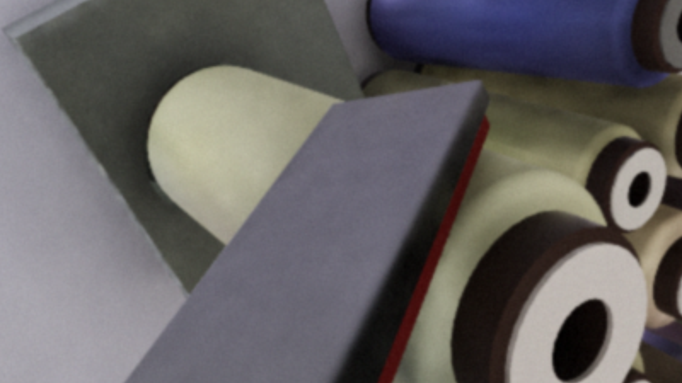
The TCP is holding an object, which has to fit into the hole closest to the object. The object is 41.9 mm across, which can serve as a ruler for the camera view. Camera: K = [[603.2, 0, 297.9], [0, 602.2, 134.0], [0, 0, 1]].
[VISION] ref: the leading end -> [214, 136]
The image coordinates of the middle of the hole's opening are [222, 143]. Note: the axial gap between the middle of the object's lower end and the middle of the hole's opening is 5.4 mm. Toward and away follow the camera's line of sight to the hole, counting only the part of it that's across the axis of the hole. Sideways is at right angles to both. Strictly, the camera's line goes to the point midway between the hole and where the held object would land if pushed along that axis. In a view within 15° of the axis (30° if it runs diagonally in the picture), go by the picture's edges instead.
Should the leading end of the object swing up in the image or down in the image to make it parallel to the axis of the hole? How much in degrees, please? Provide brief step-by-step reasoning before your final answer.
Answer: Leading end at [214, 136]
50 mm back along its center line: [296, 180]
If it were straight, that would be at [297, 184]
The difference has a component of 2.3 px up in the image
At about 4.64 px/mm, that's 2.3 / 4.64 = 0.5 mm
Its back end leans asin(0.5 / 50) = 1° that way, so its leading end points down in the image
Final answer: 1° up

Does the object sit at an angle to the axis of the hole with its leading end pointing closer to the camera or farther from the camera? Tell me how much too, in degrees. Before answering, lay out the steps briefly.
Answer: Leading end at [214, 136]
50 mm back along its center line: [296, 180]
If it were straight, that would be at [297, 184]
The difference has a component of 3.0 px closer to the camera
At about 3.88 px/mm, that's 3.0 / 3.88 = 0.8 mm
Its back end leans asin(0.8 / 50) = 1° that way, so its leading end points farther from the camera
Final answer: 1° farther

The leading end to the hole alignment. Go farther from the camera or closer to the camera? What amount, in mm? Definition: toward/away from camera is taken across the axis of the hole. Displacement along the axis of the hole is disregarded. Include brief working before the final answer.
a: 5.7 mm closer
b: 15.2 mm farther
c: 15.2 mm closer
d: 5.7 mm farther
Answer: Leading end at [214, 136], hole at [222, 143]
Gap along the axis ≈ 5.4 mm
Pushed straight in, it lands at [207, 132]
Its miss has a component of 17.7 px closer to the camera
Scale that way ≈ 3.08 px/mm
Offset = 17.7 / 3.08 = 5.7 mm
Final answer: d
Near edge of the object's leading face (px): [156, 103]
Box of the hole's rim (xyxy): [143, 63, 291, 218]
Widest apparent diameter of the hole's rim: 159 px
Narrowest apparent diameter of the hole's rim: 144 px
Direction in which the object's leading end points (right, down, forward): [-0.47, -0.19, 0.86]
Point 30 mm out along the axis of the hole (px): [265, 168]
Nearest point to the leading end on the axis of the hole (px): [229, 147]
